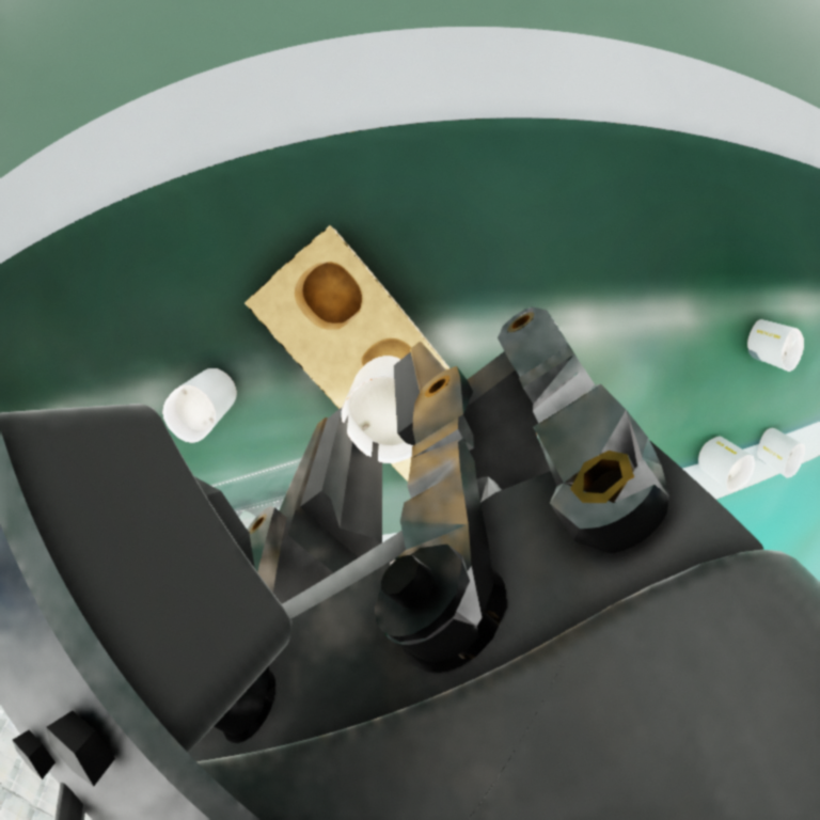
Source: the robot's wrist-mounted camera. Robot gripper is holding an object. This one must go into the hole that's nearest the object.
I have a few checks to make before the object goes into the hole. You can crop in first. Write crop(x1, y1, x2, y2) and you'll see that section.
crop(310, 300, 460, 450)
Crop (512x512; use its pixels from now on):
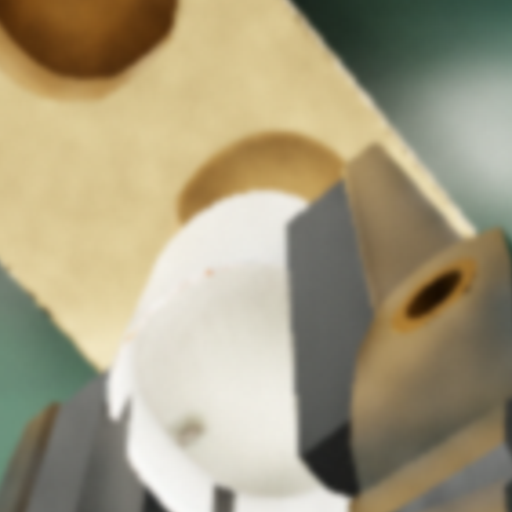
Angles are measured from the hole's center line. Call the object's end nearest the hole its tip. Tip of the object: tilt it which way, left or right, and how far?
3° to the left
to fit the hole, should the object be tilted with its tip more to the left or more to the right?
left
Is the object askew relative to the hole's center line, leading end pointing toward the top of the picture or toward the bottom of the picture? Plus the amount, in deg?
Down, 1°
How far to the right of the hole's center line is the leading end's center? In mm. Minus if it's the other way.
-2
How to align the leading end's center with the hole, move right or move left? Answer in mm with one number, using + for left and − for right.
-2
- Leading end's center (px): (273, 314)
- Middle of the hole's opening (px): (283, 244)
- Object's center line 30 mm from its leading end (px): (268, 399)
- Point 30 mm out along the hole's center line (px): (291, 308)
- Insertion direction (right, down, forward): [-0.07, -0.34, 0.94]
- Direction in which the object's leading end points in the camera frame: [-0.03, -0.32, 0.95]
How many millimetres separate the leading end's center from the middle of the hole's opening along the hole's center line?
Unclear from nearly end-on: roughly 21 to 42 mm. A look from the side would settle it.
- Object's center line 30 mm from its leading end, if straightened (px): (282, 406)
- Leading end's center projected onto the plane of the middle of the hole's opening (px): (267, 248)
